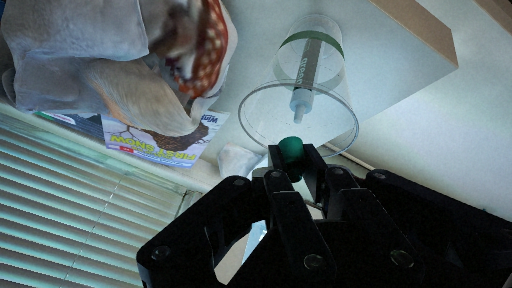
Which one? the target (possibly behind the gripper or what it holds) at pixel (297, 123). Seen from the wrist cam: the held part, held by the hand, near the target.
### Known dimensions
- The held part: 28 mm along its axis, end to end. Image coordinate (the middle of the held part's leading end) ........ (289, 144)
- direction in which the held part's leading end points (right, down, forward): [-0.01, -0.78, 0.62]
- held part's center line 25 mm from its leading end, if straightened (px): (282, 176)

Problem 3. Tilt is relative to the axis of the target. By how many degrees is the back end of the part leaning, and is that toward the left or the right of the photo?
15.2°, toward the right.

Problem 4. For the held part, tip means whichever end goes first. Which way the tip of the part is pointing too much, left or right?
It points too much to the left.

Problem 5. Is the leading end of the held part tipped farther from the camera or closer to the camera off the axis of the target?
farther

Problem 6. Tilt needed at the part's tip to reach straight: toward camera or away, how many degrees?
Toward, 7.8°
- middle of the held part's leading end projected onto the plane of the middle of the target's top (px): (296, 115)
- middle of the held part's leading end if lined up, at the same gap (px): (290, 150)
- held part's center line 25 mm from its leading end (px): (293, 175)

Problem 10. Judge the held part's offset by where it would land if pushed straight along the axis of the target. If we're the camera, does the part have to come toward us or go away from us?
away from us

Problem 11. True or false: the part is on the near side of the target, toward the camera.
True
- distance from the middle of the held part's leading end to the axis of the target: 8.8 mm
